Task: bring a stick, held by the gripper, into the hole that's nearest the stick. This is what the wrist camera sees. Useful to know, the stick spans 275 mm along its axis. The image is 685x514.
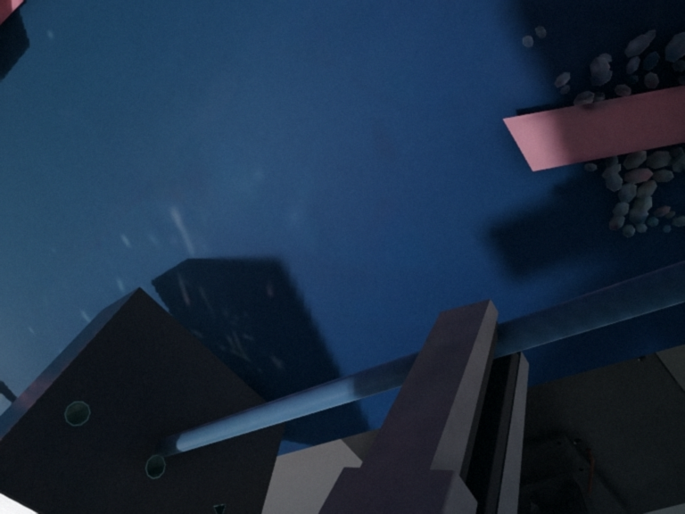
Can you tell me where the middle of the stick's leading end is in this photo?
(163, 447)
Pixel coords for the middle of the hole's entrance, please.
(155, 466)
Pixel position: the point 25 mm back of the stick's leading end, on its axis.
(201, 435)
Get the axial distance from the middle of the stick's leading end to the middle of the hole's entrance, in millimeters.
2.7
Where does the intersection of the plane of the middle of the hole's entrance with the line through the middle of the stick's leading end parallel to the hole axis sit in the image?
(159, 449)
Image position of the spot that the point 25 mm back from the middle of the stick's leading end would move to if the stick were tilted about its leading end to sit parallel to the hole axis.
(206, 433)
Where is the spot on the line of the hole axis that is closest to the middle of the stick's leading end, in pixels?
(160, 465)
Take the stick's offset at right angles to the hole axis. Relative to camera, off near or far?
Far
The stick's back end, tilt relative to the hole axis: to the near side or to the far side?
near side
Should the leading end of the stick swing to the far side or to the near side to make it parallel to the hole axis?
near side
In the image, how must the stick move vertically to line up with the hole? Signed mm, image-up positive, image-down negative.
-5.8 mm
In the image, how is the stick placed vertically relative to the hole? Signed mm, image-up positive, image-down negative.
+5.8 mm
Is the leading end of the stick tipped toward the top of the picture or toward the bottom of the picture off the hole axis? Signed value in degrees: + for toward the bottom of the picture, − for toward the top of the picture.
-0.6
